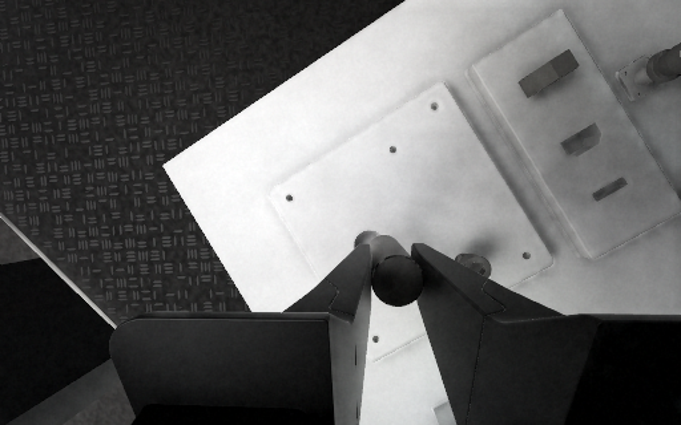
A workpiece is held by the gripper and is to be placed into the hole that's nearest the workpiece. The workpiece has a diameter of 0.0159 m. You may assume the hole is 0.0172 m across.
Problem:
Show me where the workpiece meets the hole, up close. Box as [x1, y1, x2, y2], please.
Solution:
[300, 180, 440, 320]
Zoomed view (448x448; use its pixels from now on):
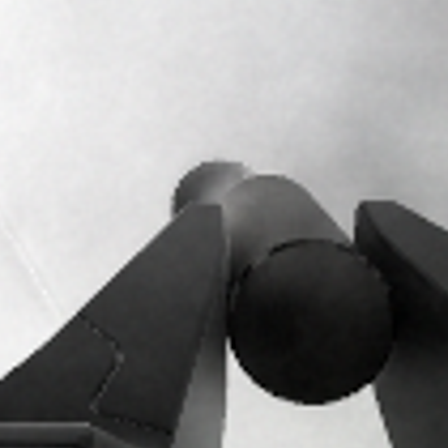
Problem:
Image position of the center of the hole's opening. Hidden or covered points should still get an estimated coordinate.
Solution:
[223, 211]
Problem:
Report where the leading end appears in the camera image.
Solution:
[267, 228]
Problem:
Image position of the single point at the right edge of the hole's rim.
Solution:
[275, 212]
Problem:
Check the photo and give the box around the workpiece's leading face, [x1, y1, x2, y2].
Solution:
[213, 174, 322, 282]
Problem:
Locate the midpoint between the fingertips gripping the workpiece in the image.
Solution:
[275, 246]
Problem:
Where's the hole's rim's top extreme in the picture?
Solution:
[223, 159]
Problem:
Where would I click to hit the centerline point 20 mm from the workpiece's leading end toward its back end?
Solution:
[281, 257]
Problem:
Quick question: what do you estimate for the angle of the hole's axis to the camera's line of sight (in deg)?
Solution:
9
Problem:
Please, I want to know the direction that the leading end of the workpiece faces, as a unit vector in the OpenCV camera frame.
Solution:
[0.07, -0.05, 1.00]
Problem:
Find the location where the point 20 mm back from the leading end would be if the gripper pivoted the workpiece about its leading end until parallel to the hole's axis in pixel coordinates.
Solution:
[278, 257]
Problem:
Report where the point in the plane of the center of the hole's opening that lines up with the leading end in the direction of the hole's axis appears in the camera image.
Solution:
[260, 208]
